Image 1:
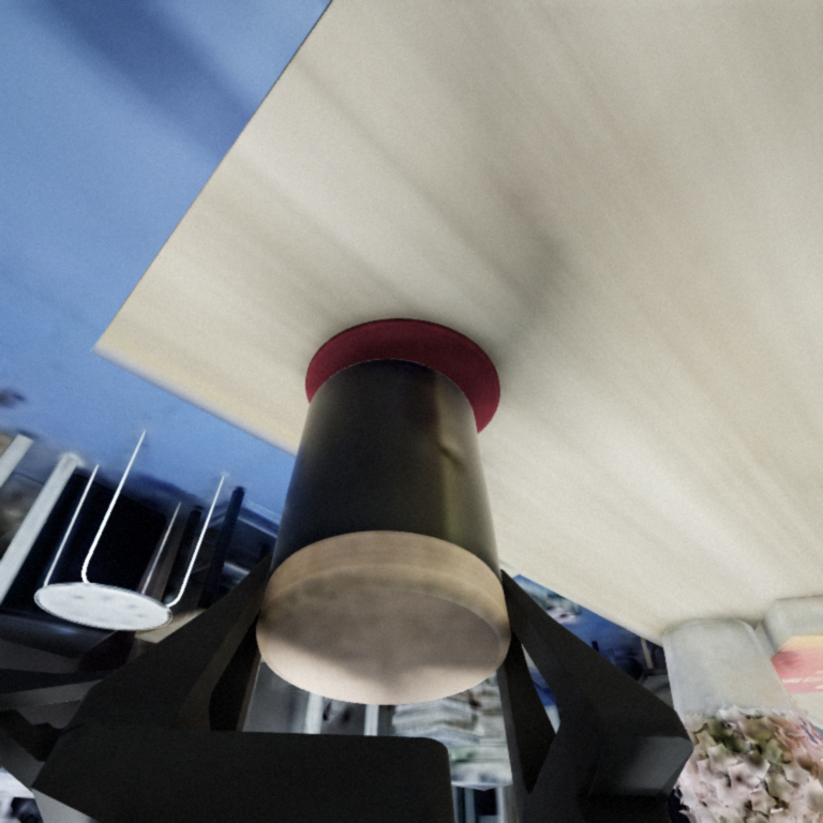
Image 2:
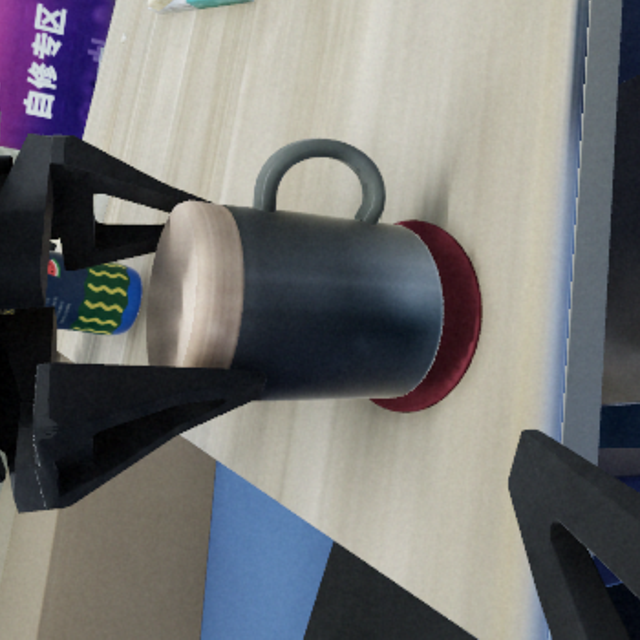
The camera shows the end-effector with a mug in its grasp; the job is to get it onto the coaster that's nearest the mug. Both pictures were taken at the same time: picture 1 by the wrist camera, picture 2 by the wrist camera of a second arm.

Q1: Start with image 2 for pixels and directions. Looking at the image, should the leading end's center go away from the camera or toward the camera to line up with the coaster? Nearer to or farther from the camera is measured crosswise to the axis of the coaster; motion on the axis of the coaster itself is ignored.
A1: away

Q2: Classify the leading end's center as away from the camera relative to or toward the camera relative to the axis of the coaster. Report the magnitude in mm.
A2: 8 mm toward

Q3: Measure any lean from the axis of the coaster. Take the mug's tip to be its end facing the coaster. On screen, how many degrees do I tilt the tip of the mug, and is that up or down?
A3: 6°, down

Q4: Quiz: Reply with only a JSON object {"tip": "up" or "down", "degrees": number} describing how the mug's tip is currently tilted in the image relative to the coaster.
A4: {"tip": "up", "degrees": 6}

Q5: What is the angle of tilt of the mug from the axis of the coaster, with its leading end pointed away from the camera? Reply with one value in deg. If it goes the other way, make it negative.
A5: -8
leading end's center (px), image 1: [391, 430]
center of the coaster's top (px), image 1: [403, 398]
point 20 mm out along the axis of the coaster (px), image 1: [402, 430]
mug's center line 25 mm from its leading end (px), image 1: [390, 467]
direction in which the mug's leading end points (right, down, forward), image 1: [-0.01, -0.62, 0.79]
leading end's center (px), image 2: [387, 308]
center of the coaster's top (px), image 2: [397, 311]
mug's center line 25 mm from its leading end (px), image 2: [342, 306]
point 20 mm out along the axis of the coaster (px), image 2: [368, 306]
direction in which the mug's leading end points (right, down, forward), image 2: [0.89, 0.13, 0.43]
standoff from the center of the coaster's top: 15 mm
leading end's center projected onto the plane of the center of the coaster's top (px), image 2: [409, 313]
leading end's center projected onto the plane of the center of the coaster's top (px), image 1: [392, 406]
